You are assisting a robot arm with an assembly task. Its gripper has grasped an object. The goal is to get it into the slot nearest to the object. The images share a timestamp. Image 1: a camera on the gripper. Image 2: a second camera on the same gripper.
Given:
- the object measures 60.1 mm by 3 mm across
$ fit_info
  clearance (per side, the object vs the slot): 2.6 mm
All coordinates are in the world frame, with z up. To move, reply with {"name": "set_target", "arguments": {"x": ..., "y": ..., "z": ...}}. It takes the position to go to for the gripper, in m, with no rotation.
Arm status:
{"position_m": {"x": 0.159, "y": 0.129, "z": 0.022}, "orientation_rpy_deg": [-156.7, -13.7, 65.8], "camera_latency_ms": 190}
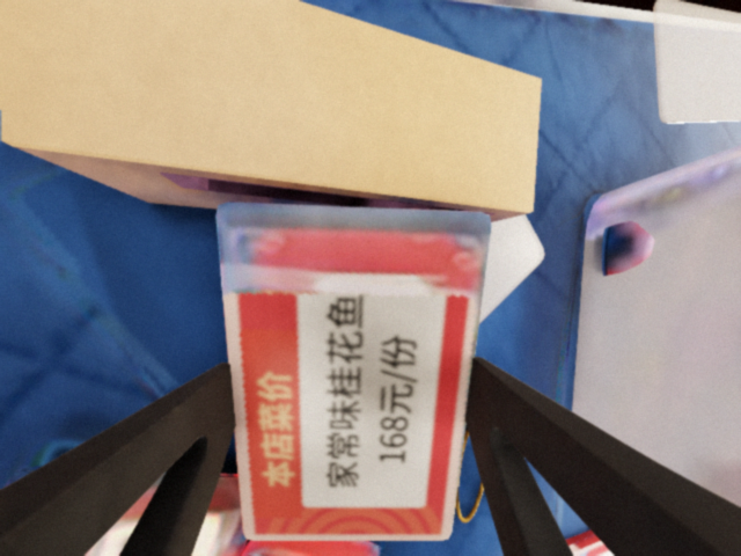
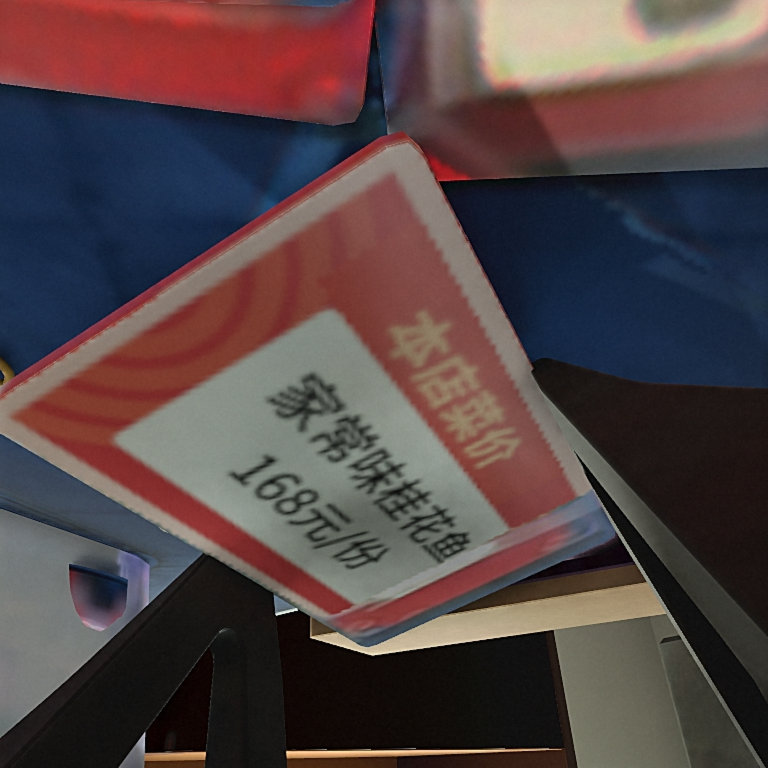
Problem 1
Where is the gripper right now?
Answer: {"x": 0.159, "y": 0.129, "z": 0.022}
